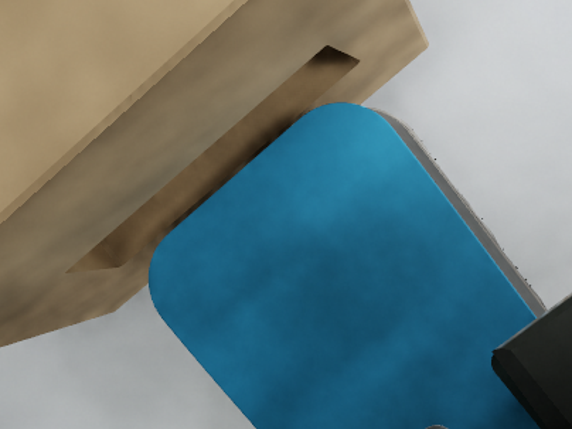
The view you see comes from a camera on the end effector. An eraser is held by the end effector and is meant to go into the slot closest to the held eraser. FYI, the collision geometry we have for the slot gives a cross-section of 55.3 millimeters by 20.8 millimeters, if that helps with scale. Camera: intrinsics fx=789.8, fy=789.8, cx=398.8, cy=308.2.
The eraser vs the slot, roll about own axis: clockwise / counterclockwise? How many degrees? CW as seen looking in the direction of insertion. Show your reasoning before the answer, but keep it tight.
Across its leading end, its midline runs from (169, 242) to (329, 102)
Matched to the slot, that would run from (168, 242) to (329, 103)
So it's rolled about 1° counterclockwise
Final answer: counterclockwise, 1°

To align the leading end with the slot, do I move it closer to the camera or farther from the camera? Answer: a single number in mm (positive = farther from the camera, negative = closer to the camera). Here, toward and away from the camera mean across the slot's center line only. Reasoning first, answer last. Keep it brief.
Leading end at (247, 174), slot at (215, 166)
Gap along the axis ≈ 2.5 mm
Pushed straight in, it lands at (237, 162)
Its miss has a component of 10.9 px farther from the camera
Scale that way ≈ 1.47 px/mm
Offset = 10.9 / 1.47 = 7.4 mm
Final answer: -7.4
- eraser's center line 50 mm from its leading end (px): (432, 407)
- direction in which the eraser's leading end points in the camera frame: [-0.62, -0.78, -0.03]
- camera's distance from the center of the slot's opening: 13.0 cm
